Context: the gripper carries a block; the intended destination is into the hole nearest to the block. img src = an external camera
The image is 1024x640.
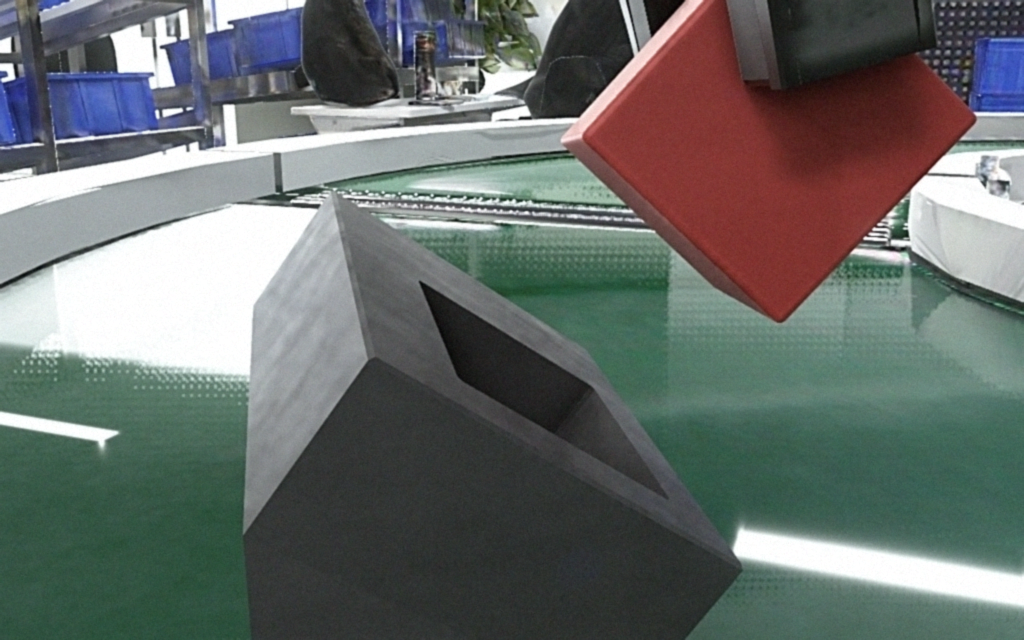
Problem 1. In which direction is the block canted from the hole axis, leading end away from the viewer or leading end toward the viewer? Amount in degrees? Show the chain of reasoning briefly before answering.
Leading end at (657, 224)
20 mm back along its center line: (756, 118)
If it were straight, that would be at (746, 107)
The difference has a component of 1.6 px away from the viewer
At about 0.91 px/mm, that's 1.6 / 0.91 = 1.8 mm
Its back end leans asin(1.8 / 20) = 5° that way, so its leading end points toward the viewer
Answer: Toward, 5 degrees
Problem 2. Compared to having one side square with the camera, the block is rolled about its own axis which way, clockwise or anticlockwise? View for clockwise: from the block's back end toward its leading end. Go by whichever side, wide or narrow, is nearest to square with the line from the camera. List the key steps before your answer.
Across its leading end, its midline runs from (567, 139) to (745, 306)
Square to the camera, that would run from (566, 140) to (749, 308)
So it's rolled about 10° anticlockwise
Answer: Anticlockwise
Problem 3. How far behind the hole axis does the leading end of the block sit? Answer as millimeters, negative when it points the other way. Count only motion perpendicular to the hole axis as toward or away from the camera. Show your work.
Leading end at (657, 224), hole at (536, 383)
Gap along the axis ≈ 29.1 mm
Pushed straight in, it lands at (537, 383)
Its miss has a component of 0.6 px away from the viewer
Scale that way ≈ 1.48 px/mm
Offset = 0.6 / 1.48 = 0.4 mm
Answer: 0.4
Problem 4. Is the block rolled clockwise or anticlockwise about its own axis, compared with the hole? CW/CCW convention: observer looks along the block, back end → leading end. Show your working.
Across its leading end, its midline runs from (567, 139) to (745, 306)
Matched to the hole, that would run from (574, 142) to (732, 298)
So it's rolled about 17° clockwise
Answer: Clockwise
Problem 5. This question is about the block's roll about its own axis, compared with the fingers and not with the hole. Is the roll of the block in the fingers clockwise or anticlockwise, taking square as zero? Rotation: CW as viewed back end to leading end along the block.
Clockwise
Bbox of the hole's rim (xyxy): [417, 279, 672, 502]
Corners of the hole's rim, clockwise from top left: (417, 279), (593, 386), (672, 502), (458, 379)
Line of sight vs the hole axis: 77 degrees
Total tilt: 8 degrees
